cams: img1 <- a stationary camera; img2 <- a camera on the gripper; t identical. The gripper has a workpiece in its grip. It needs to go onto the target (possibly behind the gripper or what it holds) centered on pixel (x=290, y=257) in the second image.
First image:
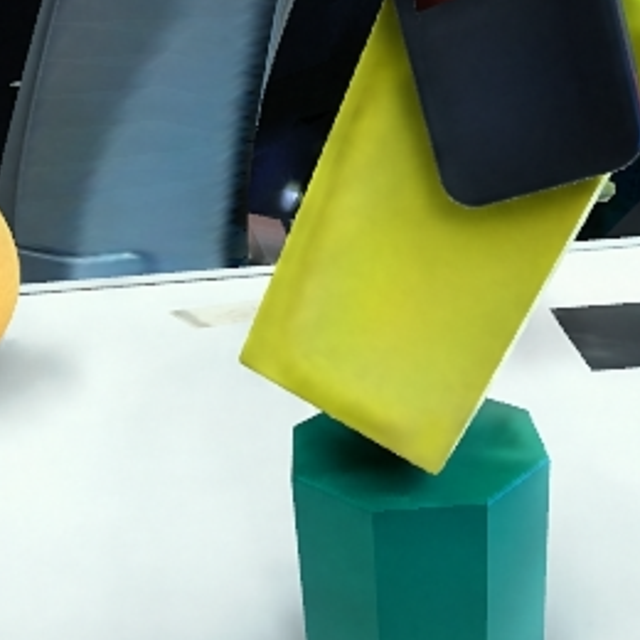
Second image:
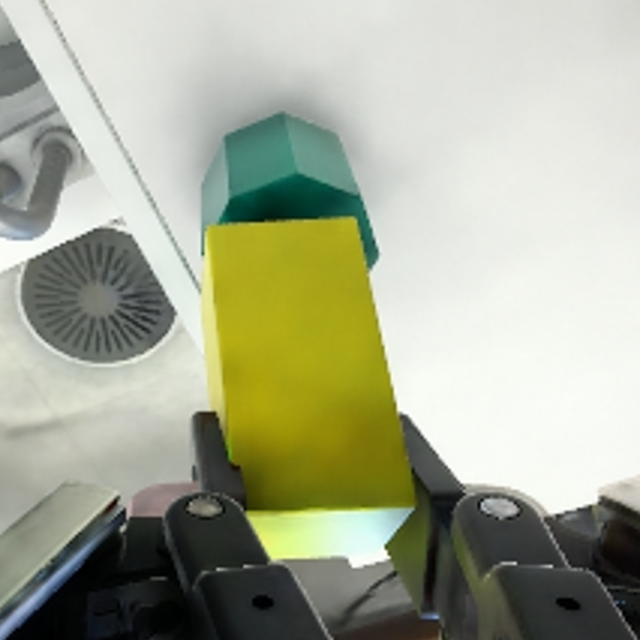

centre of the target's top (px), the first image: (416, 439)
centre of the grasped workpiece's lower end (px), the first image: (371, 382)
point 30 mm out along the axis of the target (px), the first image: (410, 244)
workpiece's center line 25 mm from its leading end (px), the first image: (446, 226)
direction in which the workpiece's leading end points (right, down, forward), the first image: [-0.40, 0.80, 0.44]
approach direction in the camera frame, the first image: [0.04, 0.90, 0.43]
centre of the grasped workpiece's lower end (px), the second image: (272, 262)
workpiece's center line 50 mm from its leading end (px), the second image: (305, 484)
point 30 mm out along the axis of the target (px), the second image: (304, 330)
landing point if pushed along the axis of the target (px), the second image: (268, 238)
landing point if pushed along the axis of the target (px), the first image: (374, 451)
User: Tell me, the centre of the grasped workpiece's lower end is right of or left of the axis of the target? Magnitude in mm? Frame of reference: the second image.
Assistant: left, 4.0 mm
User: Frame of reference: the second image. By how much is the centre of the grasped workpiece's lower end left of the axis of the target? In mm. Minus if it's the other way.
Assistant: 4.0
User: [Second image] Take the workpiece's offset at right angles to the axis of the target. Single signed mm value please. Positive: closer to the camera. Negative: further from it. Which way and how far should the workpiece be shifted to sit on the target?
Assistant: -5.8
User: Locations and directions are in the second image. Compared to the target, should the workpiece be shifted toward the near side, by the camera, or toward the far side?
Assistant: Toward the far side, 5.8 mm.
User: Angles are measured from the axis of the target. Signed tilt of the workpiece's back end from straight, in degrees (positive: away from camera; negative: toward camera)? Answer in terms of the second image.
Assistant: +26°
